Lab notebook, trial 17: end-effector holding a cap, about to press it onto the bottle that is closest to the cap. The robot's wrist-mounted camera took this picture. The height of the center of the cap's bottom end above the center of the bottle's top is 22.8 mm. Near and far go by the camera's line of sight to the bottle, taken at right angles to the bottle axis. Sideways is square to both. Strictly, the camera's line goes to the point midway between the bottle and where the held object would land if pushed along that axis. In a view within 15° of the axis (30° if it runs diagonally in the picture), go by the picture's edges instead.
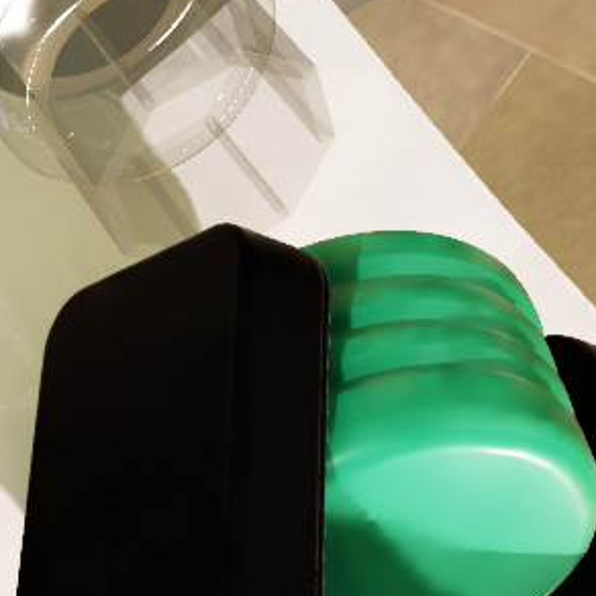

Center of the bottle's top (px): [220, 161]
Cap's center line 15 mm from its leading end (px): [404, 540]
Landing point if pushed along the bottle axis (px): [200, 165]
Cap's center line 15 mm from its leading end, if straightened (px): [466, 509]

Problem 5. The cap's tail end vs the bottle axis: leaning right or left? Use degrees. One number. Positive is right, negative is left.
-16

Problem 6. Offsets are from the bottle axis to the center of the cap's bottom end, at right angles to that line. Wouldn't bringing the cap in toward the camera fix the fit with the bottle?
No

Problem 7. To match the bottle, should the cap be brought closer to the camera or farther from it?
Farther
